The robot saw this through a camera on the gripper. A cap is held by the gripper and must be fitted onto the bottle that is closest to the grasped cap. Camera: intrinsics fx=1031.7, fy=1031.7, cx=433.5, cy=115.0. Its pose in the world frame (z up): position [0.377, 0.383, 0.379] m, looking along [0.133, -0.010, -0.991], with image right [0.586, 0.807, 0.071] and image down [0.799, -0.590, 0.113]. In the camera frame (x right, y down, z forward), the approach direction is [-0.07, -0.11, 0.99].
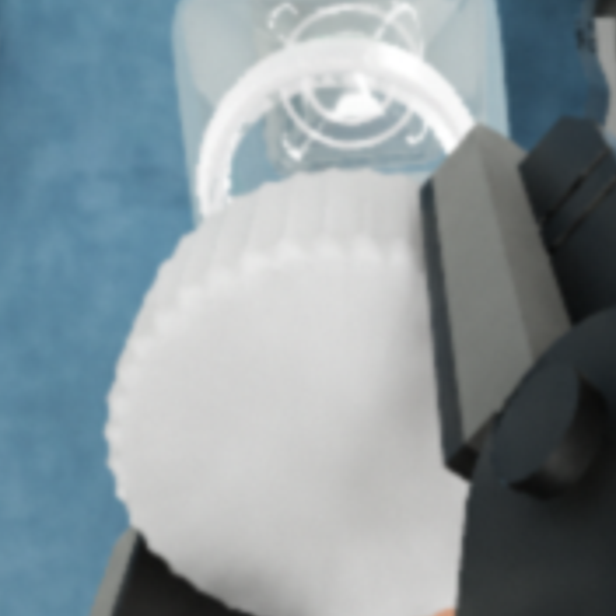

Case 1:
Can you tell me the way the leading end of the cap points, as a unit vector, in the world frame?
[-0.16, 0.15, -0.98]
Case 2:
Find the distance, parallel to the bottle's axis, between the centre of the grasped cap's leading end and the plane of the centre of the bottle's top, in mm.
Can't tell exactly from nearly end-on: about 25 to 38 mm. A look from the side would settle it.
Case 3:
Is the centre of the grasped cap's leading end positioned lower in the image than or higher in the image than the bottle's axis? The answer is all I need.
lower
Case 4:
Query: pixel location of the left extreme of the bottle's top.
[208, 204]
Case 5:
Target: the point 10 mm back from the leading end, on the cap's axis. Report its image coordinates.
[346, 426]
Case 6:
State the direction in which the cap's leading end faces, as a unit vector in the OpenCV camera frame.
[-0.04, -0.33, 0.94]
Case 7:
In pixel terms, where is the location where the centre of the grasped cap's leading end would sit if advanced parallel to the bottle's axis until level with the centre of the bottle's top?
[353, 268]
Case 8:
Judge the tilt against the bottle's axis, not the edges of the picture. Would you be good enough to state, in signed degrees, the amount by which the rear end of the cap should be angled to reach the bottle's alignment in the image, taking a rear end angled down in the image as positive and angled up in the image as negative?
-12°
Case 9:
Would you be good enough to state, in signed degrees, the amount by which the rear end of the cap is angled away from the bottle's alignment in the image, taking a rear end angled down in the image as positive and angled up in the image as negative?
+12°
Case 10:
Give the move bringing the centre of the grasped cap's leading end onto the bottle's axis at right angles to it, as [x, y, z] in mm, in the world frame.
[-7.2, 3.6, 0.0]
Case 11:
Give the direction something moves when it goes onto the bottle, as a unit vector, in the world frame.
[0.00, 0.00, -1.00]
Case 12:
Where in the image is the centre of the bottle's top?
[340, 202]
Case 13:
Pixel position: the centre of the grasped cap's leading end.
[350, 357]
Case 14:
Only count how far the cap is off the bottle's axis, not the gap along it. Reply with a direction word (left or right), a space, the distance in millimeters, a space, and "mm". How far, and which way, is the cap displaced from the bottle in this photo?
right 1.3 mm
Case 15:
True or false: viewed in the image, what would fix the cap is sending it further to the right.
False
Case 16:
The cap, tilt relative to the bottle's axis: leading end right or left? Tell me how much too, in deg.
right, 2°
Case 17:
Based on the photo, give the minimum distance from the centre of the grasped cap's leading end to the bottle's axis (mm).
8.0 mm
